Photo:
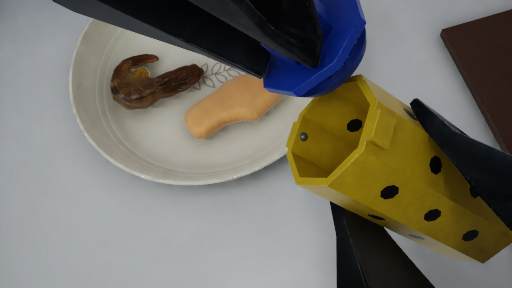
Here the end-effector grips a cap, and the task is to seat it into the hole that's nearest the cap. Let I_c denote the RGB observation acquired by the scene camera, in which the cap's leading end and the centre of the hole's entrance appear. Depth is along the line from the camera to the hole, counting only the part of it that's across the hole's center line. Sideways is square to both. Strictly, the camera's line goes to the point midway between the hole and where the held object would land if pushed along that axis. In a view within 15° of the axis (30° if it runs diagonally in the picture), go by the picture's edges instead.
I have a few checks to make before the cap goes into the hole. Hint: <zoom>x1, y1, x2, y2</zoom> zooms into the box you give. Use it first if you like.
<zoom>250, 0, 510, 260</zoom>
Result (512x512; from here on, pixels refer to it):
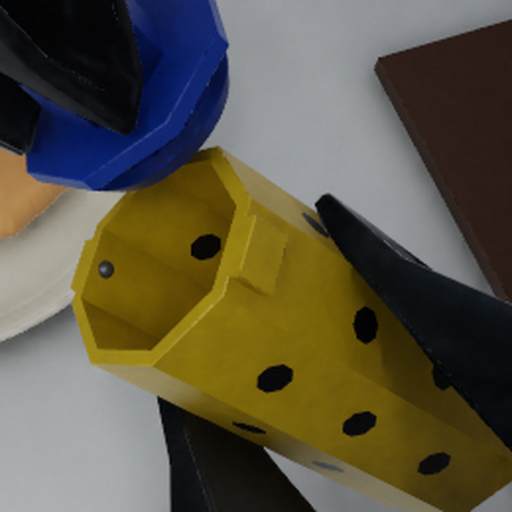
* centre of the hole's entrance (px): [152, 256]
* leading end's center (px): [157, 120]
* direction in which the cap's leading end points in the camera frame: [0.69, 0.48, 0.55]
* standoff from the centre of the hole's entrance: 7 mm
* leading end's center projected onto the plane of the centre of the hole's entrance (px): [181, 137]

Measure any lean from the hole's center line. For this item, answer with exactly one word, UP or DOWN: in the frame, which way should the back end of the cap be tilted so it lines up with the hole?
DOWN

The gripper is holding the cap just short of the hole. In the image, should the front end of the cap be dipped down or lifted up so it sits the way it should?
up

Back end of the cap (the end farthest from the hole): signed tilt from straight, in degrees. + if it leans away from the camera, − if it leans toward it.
-4°

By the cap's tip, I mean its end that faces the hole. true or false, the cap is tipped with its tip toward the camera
false

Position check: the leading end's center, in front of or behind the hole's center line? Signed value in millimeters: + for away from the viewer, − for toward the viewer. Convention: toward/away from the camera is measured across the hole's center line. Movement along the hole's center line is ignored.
14

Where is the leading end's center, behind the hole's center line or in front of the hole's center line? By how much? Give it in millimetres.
14 mm behind

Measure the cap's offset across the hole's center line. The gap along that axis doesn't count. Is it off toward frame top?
Yes

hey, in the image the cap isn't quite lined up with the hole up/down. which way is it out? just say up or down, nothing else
up
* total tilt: 9°
